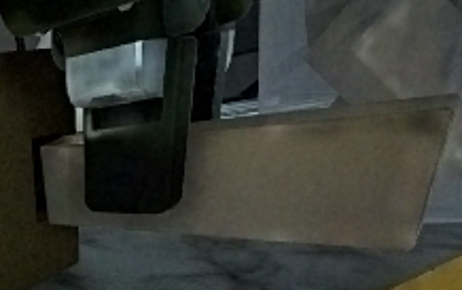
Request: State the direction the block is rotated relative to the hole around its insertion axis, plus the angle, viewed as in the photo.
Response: counterclockwise, 7°

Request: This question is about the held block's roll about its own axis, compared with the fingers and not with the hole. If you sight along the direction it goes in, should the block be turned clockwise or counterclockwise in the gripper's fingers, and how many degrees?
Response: Clockwise, 6 degrees

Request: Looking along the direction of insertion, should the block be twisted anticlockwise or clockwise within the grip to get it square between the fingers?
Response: clockwise
